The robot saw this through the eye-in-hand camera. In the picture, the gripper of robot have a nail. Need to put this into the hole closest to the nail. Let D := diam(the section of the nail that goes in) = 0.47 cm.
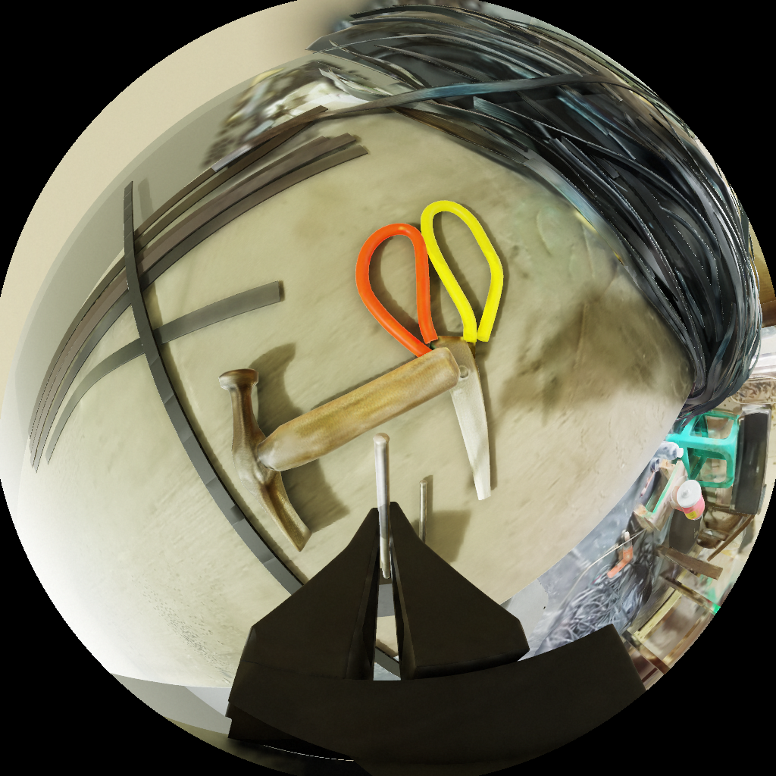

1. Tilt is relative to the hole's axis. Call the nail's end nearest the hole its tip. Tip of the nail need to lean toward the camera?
Yes
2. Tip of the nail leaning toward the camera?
No
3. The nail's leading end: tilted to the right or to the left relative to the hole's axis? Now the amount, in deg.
0°
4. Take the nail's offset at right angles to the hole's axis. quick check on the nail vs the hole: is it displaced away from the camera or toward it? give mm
toward the camera, 9.6 mm
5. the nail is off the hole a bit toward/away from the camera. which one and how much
toward, 9.6 mm
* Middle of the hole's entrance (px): (387,575)
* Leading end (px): (386,575)
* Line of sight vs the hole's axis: 41°
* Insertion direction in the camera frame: [0.01, 0.99, 0.17]
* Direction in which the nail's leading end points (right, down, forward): [0.02, 0.91, 0.42]
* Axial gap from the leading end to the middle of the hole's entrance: 10.6 mm
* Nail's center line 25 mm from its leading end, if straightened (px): (385,544)
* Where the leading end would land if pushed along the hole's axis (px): (387,587)
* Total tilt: 15°
